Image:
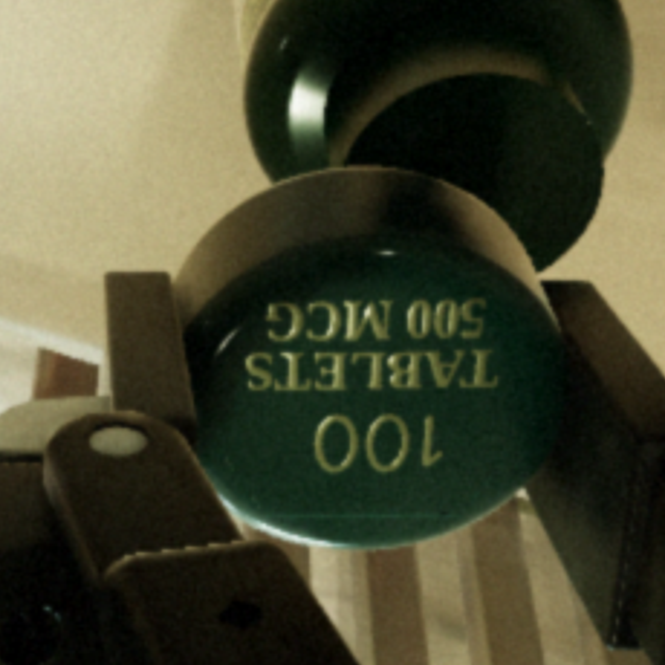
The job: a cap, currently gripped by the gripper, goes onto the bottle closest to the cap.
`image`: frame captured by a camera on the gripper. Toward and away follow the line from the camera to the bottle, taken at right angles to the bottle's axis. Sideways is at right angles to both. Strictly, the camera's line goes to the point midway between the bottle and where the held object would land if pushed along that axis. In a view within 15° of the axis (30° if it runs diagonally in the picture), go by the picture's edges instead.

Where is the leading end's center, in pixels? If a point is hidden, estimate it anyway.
[349, 321]
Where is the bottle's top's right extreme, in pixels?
[603, 155]
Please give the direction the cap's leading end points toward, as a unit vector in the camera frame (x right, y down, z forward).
[0.08, -0.52, 0.85]
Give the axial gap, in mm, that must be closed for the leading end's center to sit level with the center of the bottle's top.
24.0 mm
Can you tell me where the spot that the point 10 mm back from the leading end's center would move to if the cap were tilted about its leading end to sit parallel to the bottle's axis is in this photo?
[360, 378]
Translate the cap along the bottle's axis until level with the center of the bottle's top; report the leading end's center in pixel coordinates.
[326, 205]
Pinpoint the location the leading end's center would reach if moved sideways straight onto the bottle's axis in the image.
[510, 304]
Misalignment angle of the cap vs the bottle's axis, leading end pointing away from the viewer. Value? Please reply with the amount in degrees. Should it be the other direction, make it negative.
-0.6
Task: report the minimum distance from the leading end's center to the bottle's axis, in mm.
16.7
